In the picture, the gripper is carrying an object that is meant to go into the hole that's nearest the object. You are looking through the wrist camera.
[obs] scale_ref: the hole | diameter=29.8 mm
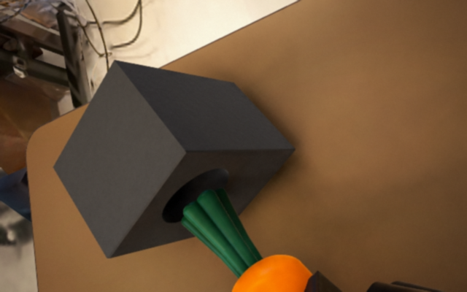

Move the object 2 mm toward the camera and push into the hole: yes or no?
Yes. It's already straight, so go ahead.
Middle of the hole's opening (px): (196, 196)
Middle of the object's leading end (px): (200, 203)
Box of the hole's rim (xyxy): [162, 168, 228, 222]
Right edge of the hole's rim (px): (228, 172)
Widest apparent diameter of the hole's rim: 80 px
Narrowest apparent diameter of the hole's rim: 31 px
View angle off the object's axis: 68°
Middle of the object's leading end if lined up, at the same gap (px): (200, 201)
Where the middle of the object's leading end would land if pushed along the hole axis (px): (197, 198)
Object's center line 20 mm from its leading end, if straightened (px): (231, 244)
